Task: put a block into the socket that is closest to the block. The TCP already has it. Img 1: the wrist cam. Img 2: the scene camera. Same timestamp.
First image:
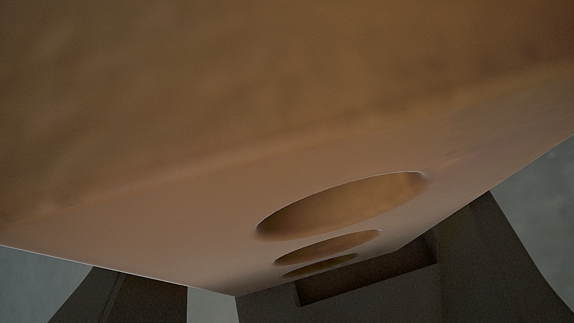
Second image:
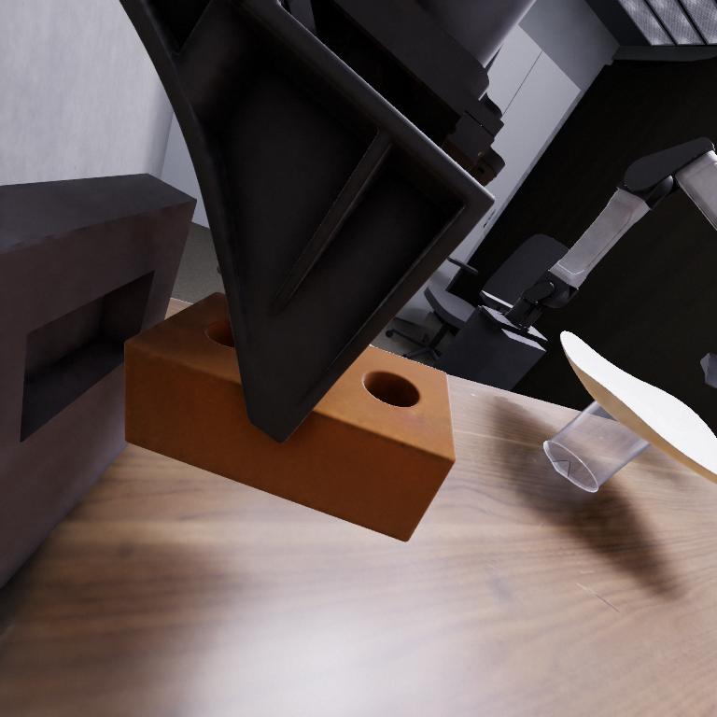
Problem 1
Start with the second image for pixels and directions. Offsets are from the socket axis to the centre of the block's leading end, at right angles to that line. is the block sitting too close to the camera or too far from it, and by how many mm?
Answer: too far from the camera, 14.4 mm
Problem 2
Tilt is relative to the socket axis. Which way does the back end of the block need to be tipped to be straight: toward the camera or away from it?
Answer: The back end needs to be tipped away from the camera.
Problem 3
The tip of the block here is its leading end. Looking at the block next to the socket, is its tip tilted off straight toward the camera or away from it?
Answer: Its tip is tilted off away from the camera.
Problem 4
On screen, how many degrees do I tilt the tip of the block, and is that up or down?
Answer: 4°, up
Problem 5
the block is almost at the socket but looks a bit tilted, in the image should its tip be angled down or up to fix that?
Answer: its tip should be angled up.
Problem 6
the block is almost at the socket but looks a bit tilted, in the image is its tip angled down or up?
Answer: its tip is angled down.
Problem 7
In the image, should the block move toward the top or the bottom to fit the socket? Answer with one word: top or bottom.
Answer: bottom
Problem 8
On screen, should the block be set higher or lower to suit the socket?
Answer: lower
